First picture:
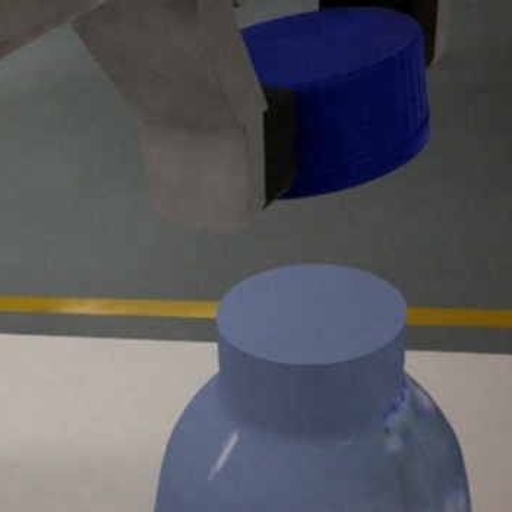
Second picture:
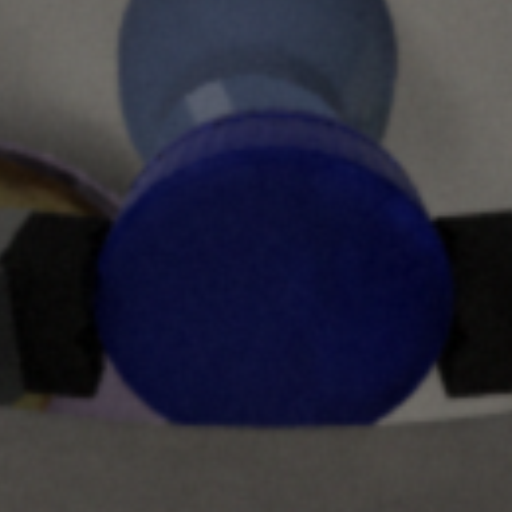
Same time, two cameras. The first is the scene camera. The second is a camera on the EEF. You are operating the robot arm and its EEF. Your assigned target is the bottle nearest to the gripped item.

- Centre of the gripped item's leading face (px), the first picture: [306, 147]
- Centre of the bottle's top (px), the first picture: [309, 310]
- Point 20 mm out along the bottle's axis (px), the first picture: [309, 217]
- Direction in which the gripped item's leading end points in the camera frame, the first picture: [0.25, 0.82, 0.51]
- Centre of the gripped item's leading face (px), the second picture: [272, 254]
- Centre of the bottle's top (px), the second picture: [255, 169]
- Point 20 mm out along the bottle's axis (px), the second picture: [254, 224]
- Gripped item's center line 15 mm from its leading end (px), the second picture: [272, 306]
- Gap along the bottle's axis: 32.0 mm
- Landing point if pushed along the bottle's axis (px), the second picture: [269, 159]
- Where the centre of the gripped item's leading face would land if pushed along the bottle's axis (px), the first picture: [306, 301]
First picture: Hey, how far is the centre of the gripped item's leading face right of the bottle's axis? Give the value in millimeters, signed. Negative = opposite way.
-0.6
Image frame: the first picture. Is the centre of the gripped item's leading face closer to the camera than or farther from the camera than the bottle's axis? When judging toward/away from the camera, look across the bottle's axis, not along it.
Farther
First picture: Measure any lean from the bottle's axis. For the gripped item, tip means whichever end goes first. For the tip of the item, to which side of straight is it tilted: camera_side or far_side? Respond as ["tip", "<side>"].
["tip", "camera_side"]
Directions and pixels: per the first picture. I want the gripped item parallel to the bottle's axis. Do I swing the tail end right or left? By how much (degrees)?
Right, 7 deg
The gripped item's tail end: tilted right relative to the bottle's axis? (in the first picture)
No
